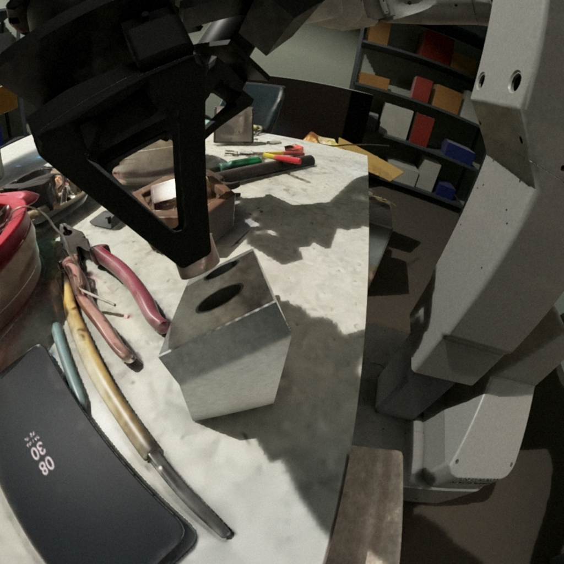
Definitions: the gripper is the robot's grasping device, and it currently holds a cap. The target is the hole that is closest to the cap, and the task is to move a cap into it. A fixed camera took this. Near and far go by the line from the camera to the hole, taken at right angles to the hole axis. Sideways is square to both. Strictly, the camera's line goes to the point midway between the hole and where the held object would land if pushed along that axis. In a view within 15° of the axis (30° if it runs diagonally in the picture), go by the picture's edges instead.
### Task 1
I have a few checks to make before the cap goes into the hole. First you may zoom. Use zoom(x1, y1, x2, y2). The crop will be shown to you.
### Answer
zoom(160, 220, 270, 330)
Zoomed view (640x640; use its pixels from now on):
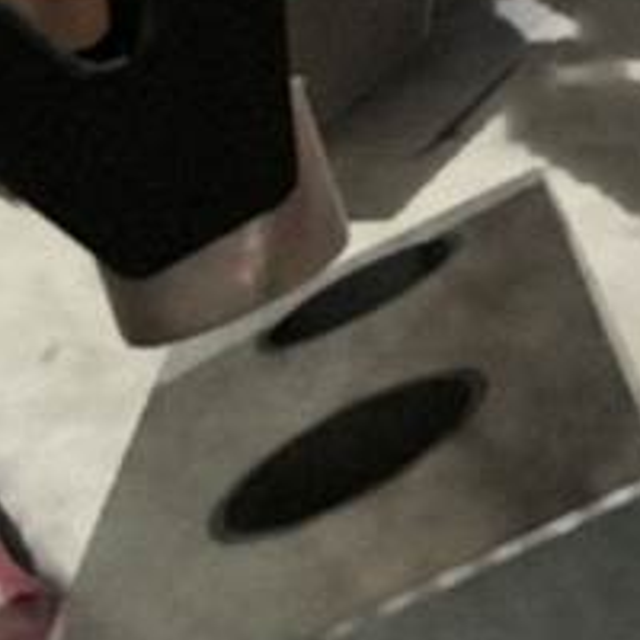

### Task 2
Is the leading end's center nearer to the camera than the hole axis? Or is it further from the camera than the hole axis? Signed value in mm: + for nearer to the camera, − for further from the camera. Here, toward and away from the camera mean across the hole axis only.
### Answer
8

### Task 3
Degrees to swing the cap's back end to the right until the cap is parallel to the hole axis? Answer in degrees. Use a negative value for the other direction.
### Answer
-3

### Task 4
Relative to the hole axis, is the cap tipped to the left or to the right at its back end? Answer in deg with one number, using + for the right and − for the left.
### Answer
3
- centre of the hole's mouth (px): [345, 452]
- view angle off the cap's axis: 77°
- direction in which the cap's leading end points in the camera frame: [0.33, 0.87, 0.37]
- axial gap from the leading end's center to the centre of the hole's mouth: 19 mm
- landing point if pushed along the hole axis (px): [347, 486]
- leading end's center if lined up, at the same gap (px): [243, 266]
